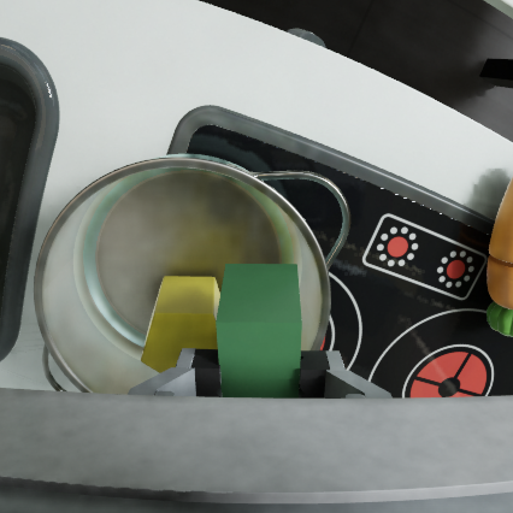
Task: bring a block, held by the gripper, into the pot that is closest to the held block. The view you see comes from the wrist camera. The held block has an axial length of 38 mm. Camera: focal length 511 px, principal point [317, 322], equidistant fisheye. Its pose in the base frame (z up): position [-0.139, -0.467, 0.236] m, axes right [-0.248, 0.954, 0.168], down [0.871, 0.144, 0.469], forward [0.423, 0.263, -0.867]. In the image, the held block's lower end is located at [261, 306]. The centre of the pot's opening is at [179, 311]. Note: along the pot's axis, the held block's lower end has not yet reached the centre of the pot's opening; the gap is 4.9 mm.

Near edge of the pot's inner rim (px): [177, 165]
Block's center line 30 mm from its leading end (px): [259, 355]
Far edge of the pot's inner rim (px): [185, 426]
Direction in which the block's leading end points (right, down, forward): [-0.07, -0.57, 0.82]
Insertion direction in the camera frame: [-0.17, -0.47, 0.87]
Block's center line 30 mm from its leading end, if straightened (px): [268, 346]
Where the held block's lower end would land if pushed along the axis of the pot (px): [260, 301]
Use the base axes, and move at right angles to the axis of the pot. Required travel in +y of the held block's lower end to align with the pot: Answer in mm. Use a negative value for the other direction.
-31
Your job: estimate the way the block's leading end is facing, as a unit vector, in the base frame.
[-0.13, 0.06, -0.99]
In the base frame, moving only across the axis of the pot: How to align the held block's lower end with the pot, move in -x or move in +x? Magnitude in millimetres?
+x, 10 mm
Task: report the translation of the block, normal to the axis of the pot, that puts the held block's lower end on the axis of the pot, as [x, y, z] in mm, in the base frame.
[9.9, -30.8, 0.0]
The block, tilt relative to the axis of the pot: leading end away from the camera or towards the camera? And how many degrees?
Towards, 7°
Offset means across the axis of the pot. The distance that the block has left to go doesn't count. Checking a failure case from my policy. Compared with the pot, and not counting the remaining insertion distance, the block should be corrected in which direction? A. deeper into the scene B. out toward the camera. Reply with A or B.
A
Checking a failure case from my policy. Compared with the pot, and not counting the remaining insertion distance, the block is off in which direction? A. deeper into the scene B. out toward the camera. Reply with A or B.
B
